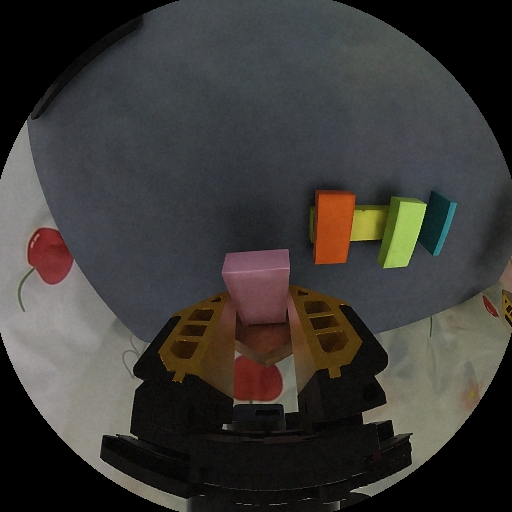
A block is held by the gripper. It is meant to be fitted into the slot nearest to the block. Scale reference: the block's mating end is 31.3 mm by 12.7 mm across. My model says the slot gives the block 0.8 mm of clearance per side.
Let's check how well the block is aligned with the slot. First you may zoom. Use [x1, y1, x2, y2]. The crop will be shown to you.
[200, 210, 330, 340]
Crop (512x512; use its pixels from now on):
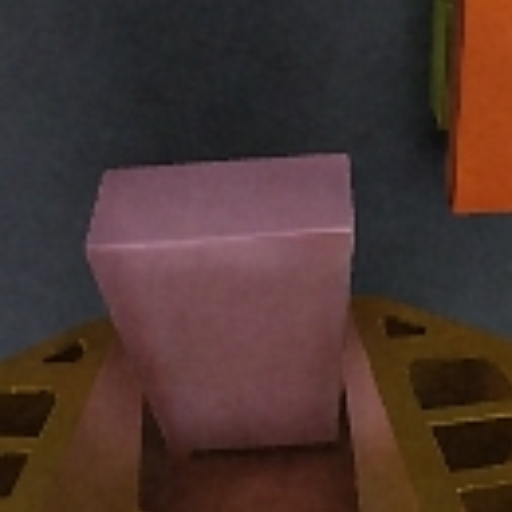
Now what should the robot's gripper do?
Swing the block's rear end 11° away from the camera, pivoting on its leading end. Turn it 2° clockwise, as seen from its rear end. Then slide it straight in.
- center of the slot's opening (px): (256, 425)
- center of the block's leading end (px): (254, 419)
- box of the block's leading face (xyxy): [170, 385, 340, 453]
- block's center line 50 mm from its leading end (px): (230, 260)
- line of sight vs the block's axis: 24°
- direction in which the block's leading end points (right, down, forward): [0.10, 0.68, 0.73]
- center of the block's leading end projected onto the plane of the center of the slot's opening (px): (255, 424)
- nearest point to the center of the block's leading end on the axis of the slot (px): (255, 420)
